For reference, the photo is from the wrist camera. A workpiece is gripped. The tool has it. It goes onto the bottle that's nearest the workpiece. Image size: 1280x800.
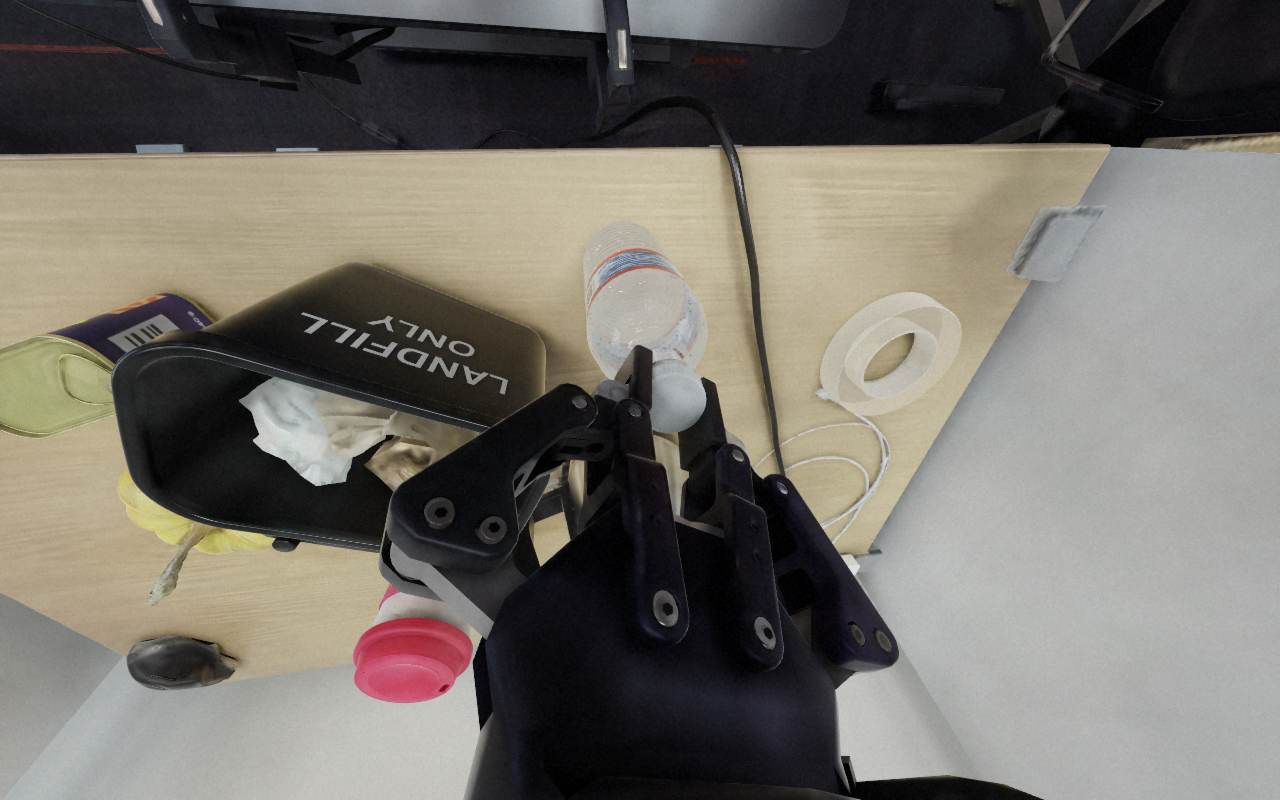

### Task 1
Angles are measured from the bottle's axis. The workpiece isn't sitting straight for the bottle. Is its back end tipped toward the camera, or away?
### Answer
Toward
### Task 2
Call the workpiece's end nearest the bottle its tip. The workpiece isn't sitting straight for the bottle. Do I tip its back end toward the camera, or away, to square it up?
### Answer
Away
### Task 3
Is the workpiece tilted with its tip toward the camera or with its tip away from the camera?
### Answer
It's tilted 8° with its tip away from the camera.
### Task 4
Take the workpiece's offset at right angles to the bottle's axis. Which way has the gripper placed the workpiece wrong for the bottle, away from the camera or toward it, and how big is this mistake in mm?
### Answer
Toward the camera, 2 mm.
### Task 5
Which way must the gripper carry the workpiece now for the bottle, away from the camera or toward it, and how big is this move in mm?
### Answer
Away from the camera, 2 mm.
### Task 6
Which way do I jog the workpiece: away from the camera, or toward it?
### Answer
away
